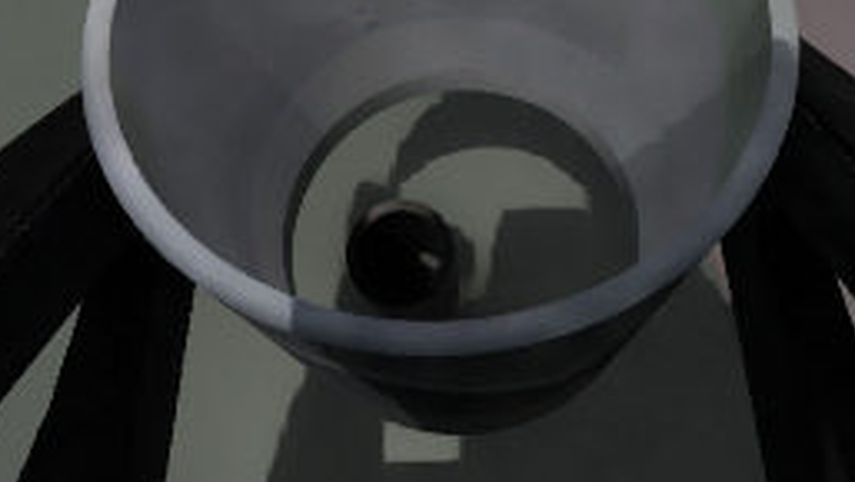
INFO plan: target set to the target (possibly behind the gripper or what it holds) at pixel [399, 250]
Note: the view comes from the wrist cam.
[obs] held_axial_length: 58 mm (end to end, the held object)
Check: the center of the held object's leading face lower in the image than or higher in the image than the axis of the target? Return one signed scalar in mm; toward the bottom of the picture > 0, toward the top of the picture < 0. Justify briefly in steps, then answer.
Leading end at (462, 236), target at (399, 250)
Gap along the axis ≈ 13.6 mm
Pushed straight on, it lands at (464, 255)
Its miss has a component of 4.0 px toward the bottom of the picture
Scale that way ≈ 6.03 px/mm
Offset = 4.0 / 6.03 = 0.7 mm
So: 0.7

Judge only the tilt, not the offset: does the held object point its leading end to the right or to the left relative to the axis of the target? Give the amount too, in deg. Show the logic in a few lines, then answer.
Leading end at (462, 236)
50 mm back along its center line: (447, 50)
If it were straight, that would be at (450, 105)
The difference has a component of 4.1 px to the left
At about 11.74 px/mm, that's 4.1 / 11.74 = 0.3 mm
Its tail end leans asin(0.3 / 50) = 0° that way
So: 0°

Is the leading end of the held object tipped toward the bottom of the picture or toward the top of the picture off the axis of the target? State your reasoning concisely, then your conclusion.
Leading end at (462, 236)
50 mm back along its center line: (447, 50)
If it were straight, that would be at (450, 105)
The difference has a component of 57.2 px toward the top of the picture
At about 10.64 px/mm, that's 57.2 / 10.64 = 5.4 mm
Its tail end leans asin(5.4 / 50) = 6° that way, so its leading end points toward the bottom of the picture
So: down

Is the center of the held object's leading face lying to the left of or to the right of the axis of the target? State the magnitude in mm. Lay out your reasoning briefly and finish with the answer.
Leading end at (462, 236), target at (399, 250)
Gap along the axis ≈ 13.6 mm
Pushed straight on, it lands at (464, 255)
Its miss has a component of 65.1 px to the right
Scale that way ≈ 6.05 px/mm
Offset = 65.1 / 6.05 = 10.8 mm
So: right, 10.8 mm

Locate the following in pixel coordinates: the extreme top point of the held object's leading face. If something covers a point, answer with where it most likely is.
(465, 80)

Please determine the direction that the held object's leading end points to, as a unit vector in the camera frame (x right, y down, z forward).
[0.00, 0.47, 0.88]

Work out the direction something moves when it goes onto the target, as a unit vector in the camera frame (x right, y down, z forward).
[-0.01, 0.37, 0.93]

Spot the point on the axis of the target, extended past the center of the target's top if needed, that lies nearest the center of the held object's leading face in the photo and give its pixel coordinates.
(390, 232)
